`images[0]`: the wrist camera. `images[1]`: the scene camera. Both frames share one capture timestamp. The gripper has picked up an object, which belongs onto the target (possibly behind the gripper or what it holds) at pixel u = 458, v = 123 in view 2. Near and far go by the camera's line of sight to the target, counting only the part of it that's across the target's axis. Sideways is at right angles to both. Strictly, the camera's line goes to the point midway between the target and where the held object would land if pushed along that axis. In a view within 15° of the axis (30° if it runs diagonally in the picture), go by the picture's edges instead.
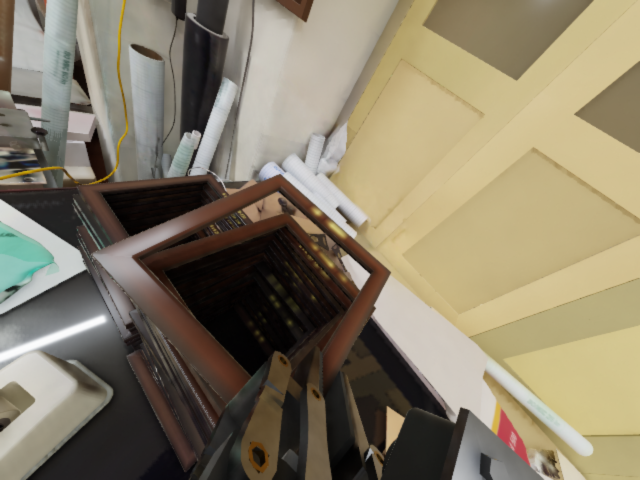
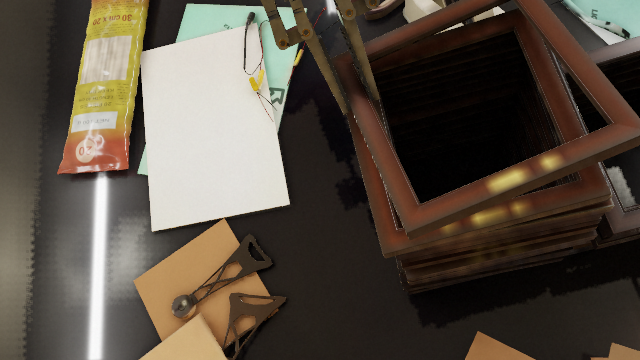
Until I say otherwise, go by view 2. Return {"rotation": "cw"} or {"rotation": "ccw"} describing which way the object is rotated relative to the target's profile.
{"rotation": "ccw"}
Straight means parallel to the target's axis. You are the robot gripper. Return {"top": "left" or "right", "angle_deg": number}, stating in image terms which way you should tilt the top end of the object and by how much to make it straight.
{"top": "right", "angle_deg": 4}
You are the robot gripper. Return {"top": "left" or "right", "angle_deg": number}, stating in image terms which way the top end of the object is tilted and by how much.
{"top": "left", "angle_deg": 4}
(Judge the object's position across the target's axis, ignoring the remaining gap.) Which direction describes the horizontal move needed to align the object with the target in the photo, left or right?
Left
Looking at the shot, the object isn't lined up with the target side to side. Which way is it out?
Right
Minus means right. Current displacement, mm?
-9 mm
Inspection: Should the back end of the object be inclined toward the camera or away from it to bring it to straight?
The back end should be inclined 8° toward the camera.
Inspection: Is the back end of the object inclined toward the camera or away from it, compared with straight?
The back end is inclined 8° away from the camera.
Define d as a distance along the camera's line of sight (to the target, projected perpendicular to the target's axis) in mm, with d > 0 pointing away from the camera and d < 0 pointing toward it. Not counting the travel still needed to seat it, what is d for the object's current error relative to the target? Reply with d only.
8
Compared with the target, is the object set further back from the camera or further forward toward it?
Further back
